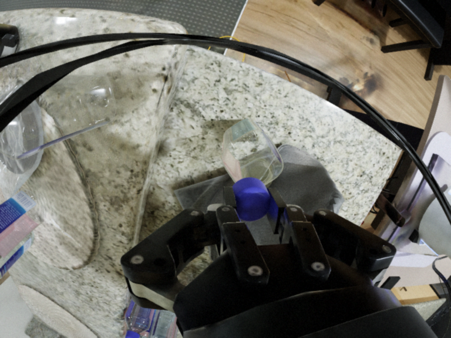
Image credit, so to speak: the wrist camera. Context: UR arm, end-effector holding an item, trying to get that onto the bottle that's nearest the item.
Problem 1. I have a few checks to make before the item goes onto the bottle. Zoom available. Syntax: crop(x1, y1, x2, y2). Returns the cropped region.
crop(200, 130, 300, 230)
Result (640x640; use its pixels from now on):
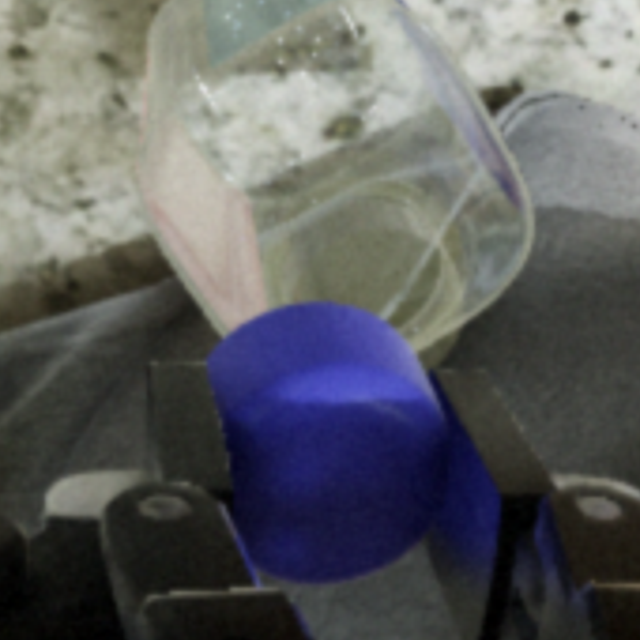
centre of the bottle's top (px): (377, 312)
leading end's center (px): (307, 411)
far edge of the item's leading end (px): (333, 508)
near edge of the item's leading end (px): (279, 306)
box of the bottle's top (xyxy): [288, 228, 465, 392]
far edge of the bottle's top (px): (395, 389)
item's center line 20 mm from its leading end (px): (334, 494)
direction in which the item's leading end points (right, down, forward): [-0.06, -0.37, 0.93]
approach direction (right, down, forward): [0.01, -0.35, 0.94]
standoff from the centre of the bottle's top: 23 mm
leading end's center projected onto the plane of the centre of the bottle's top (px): (294, 338)
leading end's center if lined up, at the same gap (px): (400, 382)
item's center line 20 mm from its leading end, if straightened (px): (321, 490)

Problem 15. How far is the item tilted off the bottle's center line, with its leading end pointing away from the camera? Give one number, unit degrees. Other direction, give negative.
-3

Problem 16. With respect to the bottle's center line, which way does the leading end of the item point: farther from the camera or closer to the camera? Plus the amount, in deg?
closer, 3 deg

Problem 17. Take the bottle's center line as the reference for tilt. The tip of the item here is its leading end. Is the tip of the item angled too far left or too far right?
Too far left

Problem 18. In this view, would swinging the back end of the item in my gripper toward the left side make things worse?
No

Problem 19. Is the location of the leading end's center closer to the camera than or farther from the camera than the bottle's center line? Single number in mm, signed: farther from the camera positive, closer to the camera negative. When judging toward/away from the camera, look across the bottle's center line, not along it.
1
